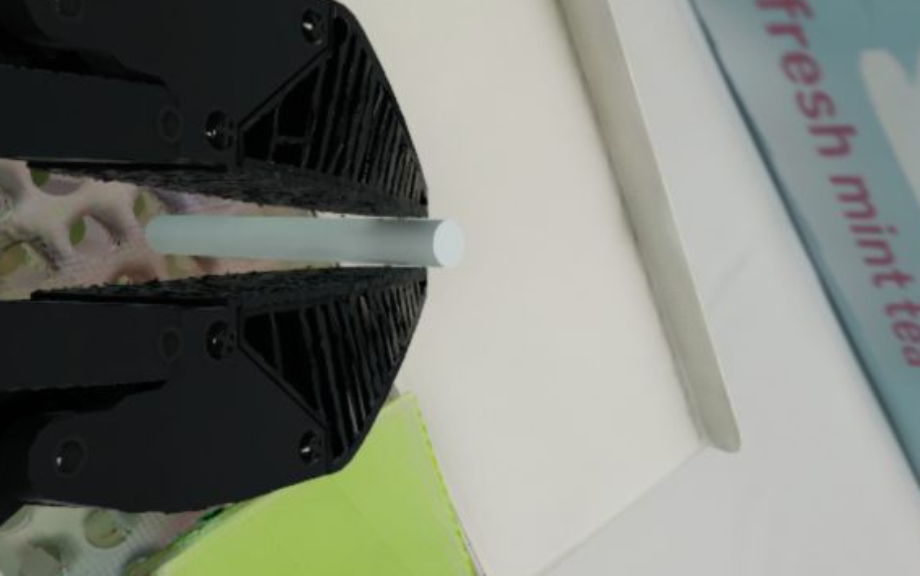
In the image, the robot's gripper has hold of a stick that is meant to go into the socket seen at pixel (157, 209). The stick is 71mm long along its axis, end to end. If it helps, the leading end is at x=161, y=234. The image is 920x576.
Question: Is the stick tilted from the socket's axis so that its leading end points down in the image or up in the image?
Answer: down
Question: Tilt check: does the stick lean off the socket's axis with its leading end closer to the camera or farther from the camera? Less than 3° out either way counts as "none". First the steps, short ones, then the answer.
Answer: Leading end at x=161, y=234
50 mm back along its center line: x=357, y=240
If it were straight, that would be at x=275, y=260
The difference has a component of 83.6 px farther from the camera
At about 5.47 px/mm, that's 83.6 / 5.47 = 15.3 mm
Its rear end leans asin(15.3 / 50) = 18° that way, so its leading end points closer to the camera
Final answer: closer
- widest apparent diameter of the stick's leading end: 39 px
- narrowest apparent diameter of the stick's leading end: 35 px
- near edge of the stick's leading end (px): x=143, y=230
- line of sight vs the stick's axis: 39°
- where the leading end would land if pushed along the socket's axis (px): x=153, y=232
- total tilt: 19°
